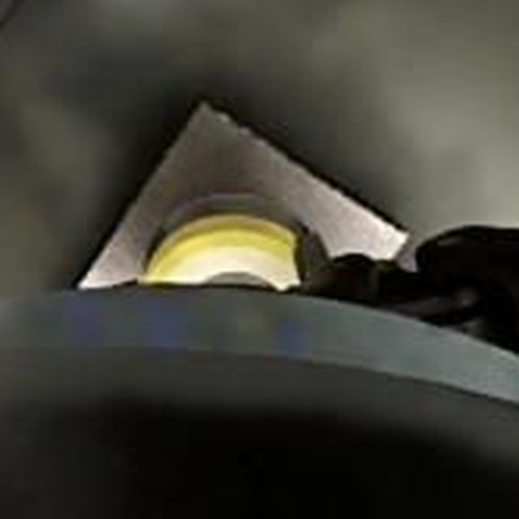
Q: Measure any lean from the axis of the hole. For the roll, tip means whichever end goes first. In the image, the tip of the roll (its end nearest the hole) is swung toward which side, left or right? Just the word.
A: right

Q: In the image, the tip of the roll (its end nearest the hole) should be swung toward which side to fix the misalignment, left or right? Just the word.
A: left
